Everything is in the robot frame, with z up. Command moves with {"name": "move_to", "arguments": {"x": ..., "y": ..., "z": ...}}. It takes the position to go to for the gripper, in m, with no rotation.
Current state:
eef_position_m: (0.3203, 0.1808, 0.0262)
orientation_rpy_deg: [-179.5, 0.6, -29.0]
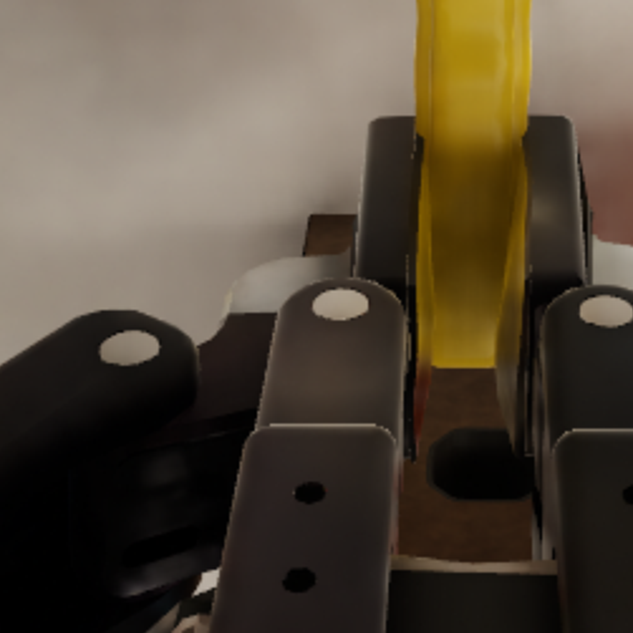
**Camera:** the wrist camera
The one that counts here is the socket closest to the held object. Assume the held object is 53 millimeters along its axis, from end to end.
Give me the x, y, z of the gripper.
(0.3203, 0.1808, 0.0262)
